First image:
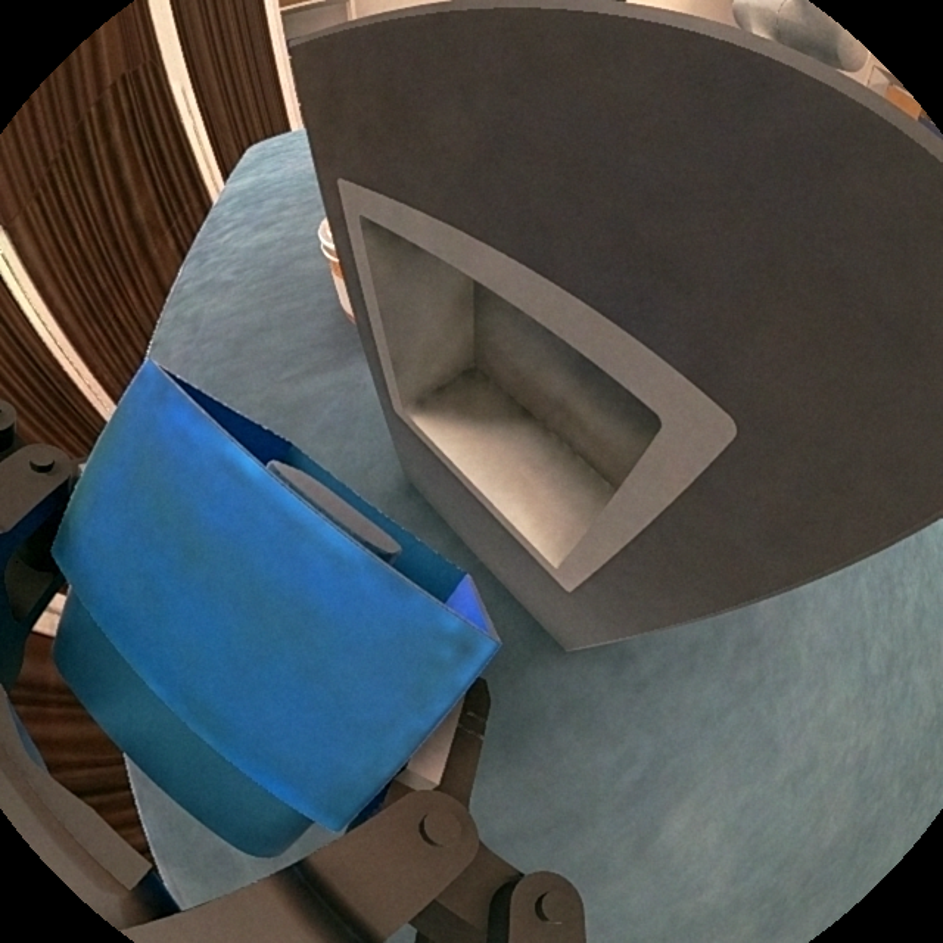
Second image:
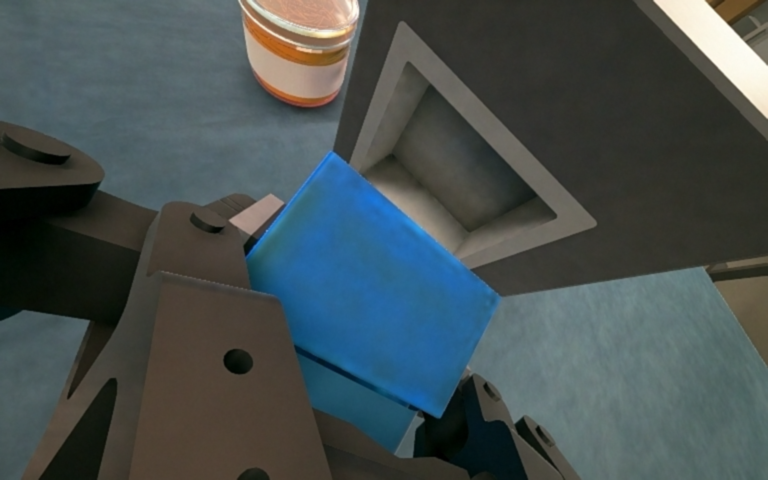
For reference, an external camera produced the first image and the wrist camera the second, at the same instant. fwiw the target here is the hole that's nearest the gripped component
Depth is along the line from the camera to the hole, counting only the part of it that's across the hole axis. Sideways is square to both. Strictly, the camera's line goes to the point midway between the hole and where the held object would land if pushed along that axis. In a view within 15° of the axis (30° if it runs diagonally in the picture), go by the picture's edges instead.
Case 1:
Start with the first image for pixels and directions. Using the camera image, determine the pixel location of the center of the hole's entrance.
(471,411)
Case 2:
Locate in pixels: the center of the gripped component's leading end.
(345,499)
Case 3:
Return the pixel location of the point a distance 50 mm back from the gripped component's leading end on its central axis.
(225,685)
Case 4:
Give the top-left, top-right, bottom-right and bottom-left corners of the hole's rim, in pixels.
(358,213), (665,421), (556,569), (402,410)
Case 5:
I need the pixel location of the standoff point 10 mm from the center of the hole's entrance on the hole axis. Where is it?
(433,438)
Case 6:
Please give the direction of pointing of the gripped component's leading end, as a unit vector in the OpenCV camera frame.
[0.58, -0.80, 0.14]
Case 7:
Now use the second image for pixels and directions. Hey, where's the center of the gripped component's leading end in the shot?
(382,235)
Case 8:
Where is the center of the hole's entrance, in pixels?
(429,191)
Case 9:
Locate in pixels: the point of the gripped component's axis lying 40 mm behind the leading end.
(316,333)
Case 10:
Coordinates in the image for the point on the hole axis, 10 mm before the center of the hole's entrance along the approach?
(415,204)
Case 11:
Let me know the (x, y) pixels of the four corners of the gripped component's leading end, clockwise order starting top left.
(331,149), (503,298), (403,270), (300,193)
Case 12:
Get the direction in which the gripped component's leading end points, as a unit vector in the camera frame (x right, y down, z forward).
[0.54, -0.81, 0.22]
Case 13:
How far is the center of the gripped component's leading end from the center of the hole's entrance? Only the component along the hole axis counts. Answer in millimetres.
31 mm
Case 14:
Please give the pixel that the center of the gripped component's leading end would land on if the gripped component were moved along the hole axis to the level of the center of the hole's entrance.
(430,190)
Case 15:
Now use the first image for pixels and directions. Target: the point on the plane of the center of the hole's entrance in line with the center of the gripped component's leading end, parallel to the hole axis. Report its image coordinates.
(471,409)
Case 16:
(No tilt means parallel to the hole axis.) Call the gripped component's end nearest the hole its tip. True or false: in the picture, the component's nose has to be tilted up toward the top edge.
False
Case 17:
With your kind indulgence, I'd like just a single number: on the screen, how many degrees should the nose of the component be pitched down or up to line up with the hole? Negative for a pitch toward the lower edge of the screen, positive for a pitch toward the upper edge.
-18°
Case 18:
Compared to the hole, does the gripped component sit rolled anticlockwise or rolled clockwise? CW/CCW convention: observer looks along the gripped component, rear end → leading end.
clockwise
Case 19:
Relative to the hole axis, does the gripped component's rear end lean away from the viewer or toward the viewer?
away
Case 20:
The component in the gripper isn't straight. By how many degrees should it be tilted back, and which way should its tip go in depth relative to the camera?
6°, tip away from the camera
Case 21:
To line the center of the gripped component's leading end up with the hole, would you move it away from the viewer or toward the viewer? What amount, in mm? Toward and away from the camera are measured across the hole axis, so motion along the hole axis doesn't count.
0 mm
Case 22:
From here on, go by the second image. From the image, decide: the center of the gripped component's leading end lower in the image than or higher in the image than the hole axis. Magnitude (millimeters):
0 mm
